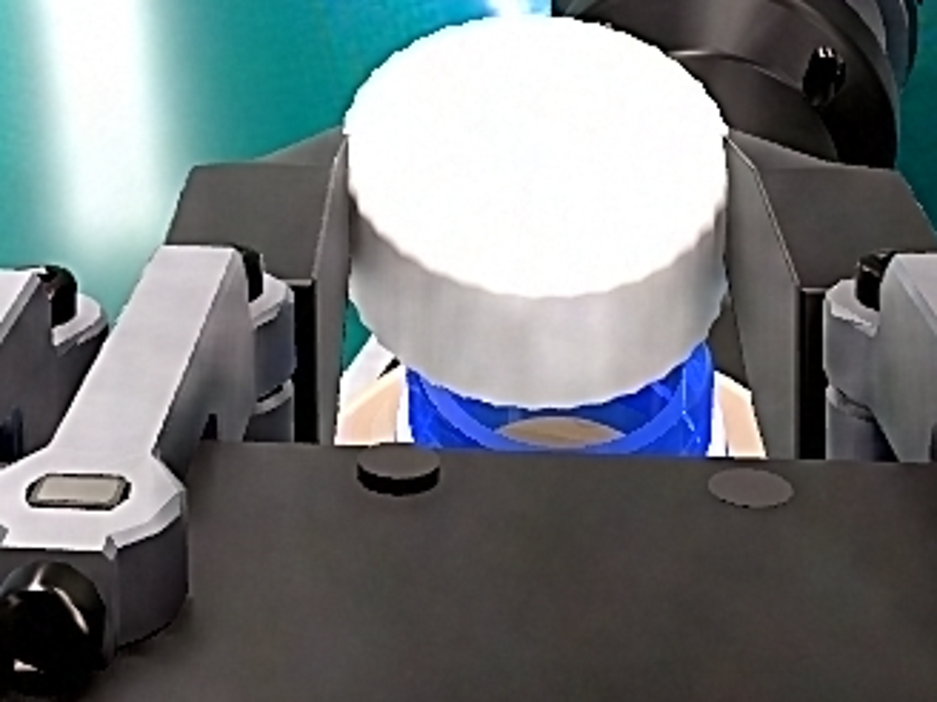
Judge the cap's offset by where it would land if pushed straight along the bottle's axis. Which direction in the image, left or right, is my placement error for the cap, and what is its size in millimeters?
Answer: Left, 2.3 mm
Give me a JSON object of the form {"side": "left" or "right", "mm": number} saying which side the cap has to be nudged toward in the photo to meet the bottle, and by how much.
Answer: {"side": "right", "mm": 2.3}
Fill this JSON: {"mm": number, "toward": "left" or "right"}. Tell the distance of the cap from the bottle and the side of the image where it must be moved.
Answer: {"mm": 2.3, "toward": "right"}
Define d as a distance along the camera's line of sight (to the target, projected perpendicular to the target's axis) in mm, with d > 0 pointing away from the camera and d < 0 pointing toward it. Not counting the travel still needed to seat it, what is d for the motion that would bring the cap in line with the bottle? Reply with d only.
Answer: 8.6
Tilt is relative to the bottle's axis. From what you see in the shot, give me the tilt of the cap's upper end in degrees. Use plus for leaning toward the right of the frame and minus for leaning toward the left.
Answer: 1.6°
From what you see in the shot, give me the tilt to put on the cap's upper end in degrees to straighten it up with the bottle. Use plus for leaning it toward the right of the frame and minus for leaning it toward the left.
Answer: -1.6°
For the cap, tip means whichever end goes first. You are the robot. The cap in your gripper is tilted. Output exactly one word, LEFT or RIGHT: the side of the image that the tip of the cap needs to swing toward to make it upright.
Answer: RIGHT
